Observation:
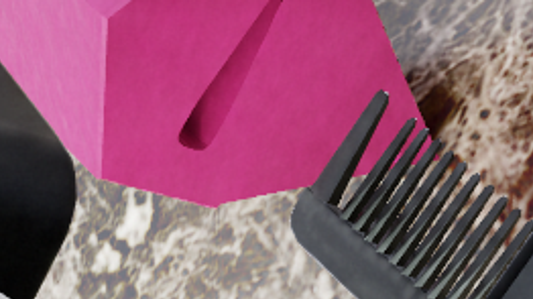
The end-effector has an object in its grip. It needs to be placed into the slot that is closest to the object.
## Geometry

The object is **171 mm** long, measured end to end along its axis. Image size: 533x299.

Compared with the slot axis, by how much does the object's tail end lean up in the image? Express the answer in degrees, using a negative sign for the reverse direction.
-0.4
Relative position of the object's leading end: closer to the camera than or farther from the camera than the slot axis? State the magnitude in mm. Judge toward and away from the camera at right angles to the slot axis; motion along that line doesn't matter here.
4.5 mm closer
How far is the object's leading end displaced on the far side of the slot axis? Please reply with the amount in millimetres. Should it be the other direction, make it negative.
-4.5
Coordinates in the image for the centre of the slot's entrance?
(233, 72)
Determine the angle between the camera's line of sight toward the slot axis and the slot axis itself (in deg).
48.3
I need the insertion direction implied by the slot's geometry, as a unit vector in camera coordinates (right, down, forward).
[-0.66, -0.62, 0.43]
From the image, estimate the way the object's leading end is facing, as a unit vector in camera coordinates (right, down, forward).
[-0.66, -0.63, 0.41]
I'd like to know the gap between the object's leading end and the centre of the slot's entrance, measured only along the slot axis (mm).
28.9
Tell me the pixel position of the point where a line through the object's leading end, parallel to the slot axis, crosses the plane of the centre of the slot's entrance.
(218, 60)
